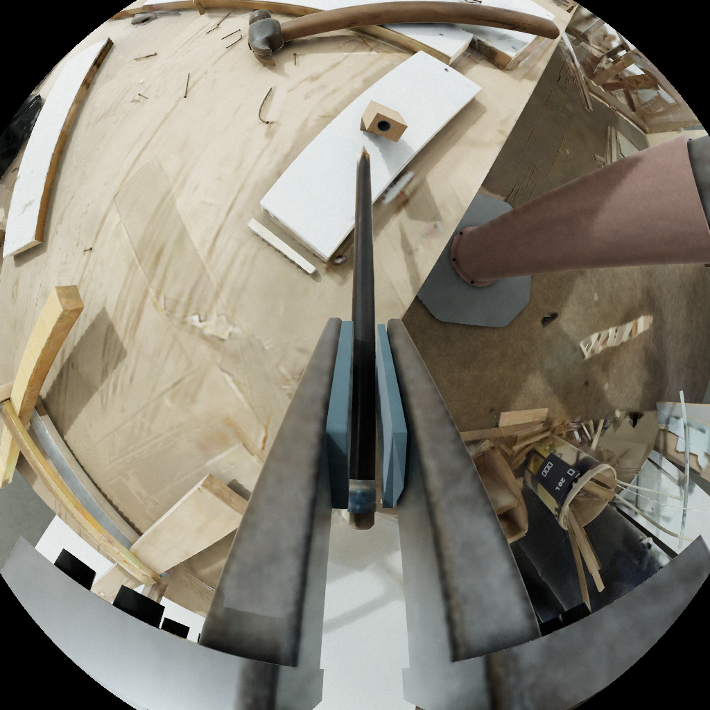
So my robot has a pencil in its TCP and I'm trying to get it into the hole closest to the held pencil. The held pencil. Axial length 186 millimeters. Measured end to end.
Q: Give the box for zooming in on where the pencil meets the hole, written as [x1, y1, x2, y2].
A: [300, 80, 400, 180]
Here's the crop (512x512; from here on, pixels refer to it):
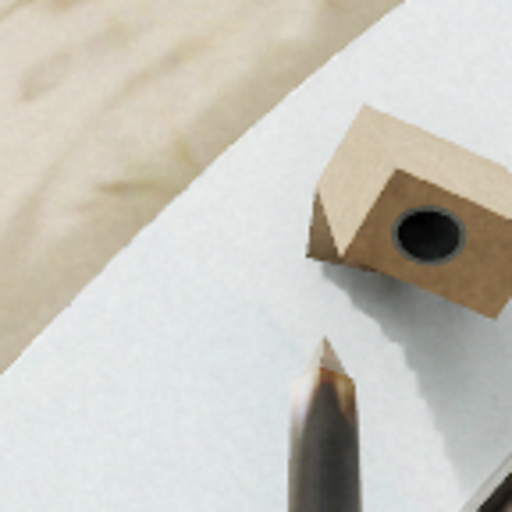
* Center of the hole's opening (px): (428, 235)
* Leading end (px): (324, 338)
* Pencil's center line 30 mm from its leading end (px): (324, 455)
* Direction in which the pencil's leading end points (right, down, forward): [0.02, -0.92, 0.39]
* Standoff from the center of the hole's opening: 1.1 mm
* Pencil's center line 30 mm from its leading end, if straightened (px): (355, 455)
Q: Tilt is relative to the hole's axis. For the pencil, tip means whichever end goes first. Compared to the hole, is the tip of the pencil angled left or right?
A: Right.
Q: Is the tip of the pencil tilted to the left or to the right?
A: The tip is tilted to the right.
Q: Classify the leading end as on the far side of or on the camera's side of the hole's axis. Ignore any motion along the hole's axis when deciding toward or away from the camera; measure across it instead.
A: Far side
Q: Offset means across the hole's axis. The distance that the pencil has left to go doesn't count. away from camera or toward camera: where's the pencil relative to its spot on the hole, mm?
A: away from camera, 9.3 mm
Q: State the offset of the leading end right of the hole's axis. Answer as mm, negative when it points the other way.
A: -15.4
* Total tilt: 6°
